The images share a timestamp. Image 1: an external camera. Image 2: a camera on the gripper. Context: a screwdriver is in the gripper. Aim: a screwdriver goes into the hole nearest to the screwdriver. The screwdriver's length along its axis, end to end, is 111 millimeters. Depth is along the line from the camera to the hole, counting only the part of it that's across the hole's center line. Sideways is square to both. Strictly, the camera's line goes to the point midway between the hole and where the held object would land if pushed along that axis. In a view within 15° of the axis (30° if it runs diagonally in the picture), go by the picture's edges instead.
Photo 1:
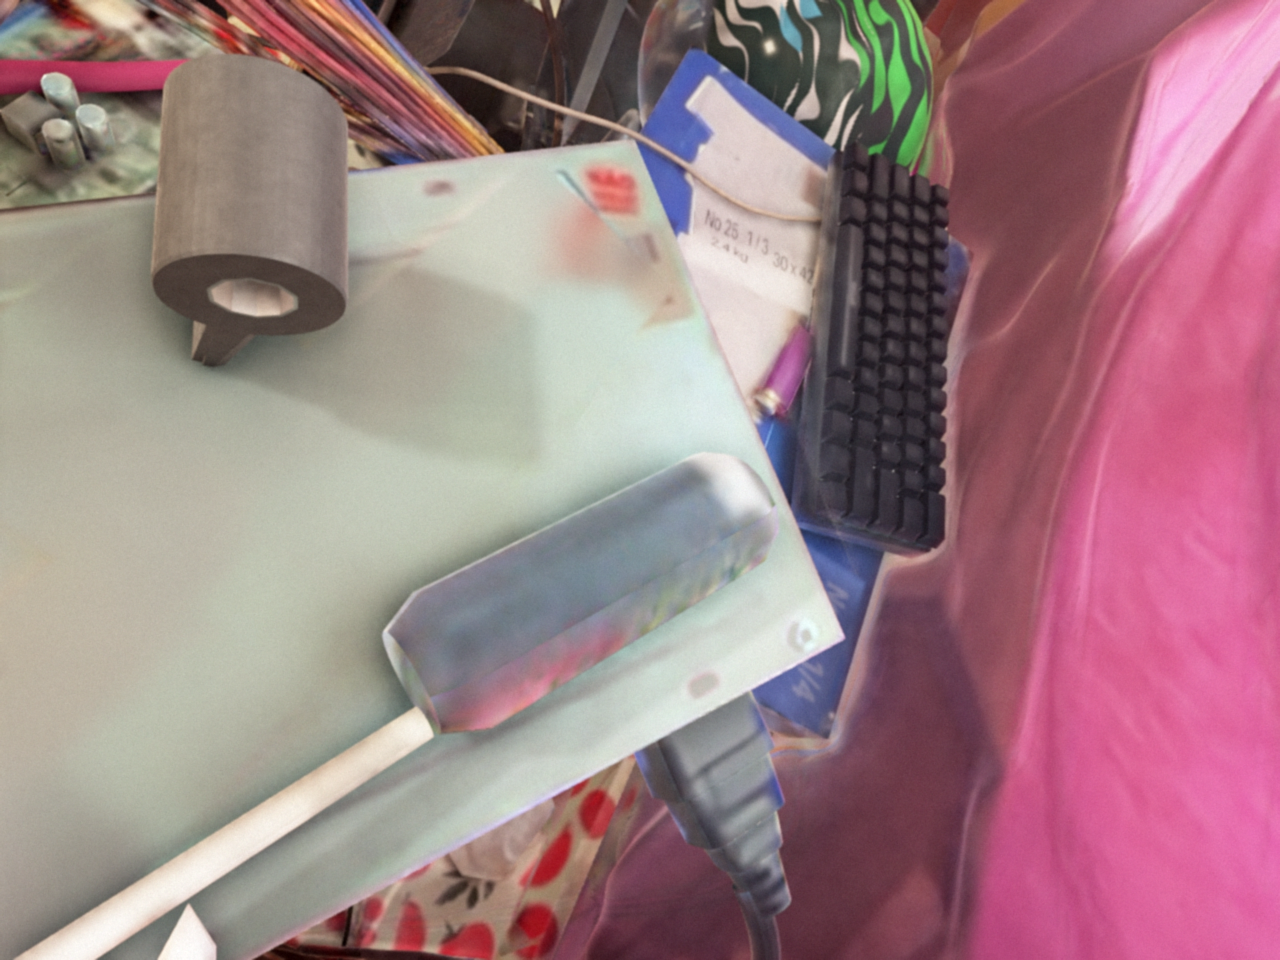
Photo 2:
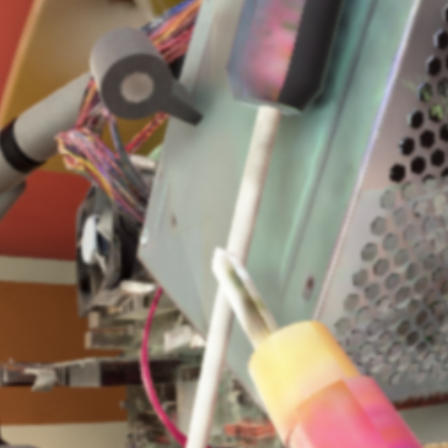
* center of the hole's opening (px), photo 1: (253, 298)
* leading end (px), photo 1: (188, 903)
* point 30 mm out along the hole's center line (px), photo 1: (246, 532)
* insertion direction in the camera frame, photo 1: [-0.09, -0.97, 0.24]
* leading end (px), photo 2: (216, 247)
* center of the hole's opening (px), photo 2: (137, 87)
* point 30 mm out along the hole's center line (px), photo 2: (159, 133)
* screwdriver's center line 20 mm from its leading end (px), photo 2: (254, 316)
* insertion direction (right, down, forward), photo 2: [-0.38, -0.71, 0.59]
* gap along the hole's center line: 69.7 mm
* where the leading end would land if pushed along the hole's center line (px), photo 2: (146, 103)
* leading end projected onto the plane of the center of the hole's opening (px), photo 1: (215, 310)
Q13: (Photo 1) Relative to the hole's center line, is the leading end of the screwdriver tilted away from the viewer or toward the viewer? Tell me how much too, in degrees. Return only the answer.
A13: 2 degrees toward
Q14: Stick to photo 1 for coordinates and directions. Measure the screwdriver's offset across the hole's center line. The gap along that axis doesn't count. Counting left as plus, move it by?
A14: -4.3 mm
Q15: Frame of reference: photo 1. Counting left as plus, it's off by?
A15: 4.3 mm
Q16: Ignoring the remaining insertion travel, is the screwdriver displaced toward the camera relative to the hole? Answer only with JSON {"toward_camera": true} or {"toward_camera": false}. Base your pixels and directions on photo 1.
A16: {"toward_camera": false}
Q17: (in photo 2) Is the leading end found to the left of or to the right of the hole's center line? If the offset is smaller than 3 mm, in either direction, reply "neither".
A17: neither
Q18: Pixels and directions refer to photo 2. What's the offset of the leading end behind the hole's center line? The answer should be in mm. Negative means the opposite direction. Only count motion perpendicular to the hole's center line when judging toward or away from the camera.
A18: +6.4
